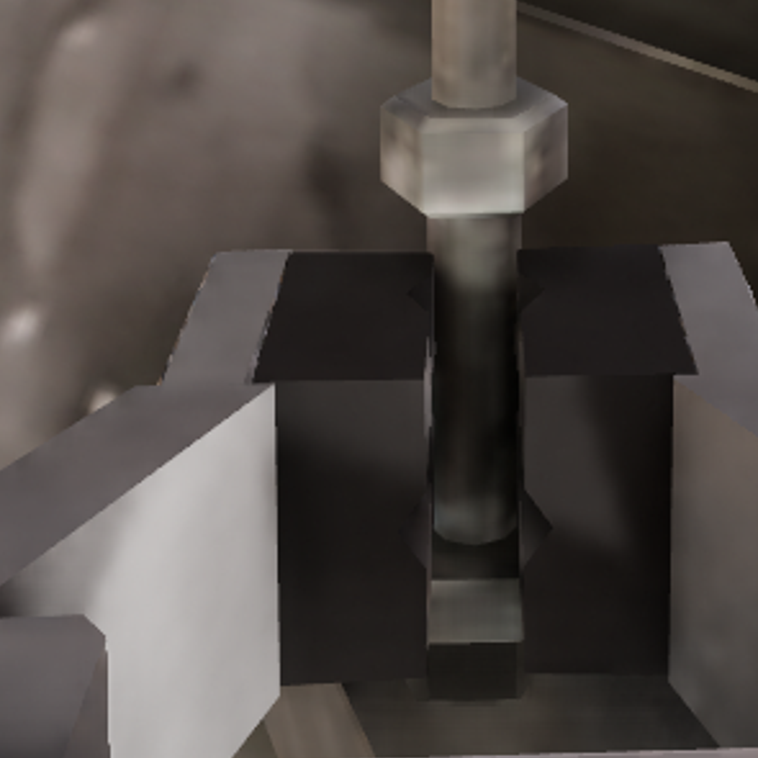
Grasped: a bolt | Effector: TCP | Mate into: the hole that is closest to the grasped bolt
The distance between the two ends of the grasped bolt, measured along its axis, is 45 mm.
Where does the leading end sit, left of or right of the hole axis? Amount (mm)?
Right, 0.3 mm
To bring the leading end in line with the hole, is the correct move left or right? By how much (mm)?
Left, 0.3 mm
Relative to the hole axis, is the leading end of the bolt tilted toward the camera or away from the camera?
Toward
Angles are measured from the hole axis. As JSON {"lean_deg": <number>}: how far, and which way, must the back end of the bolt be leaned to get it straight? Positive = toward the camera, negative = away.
{"lean_deg": 11}
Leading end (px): (474, 590)
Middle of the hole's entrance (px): (470, 618)
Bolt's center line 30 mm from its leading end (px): (474, 151)
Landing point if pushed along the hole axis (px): (474, 621)
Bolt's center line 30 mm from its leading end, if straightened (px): (474, 194)
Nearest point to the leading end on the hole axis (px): (470, 587)
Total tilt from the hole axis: 11 degrees
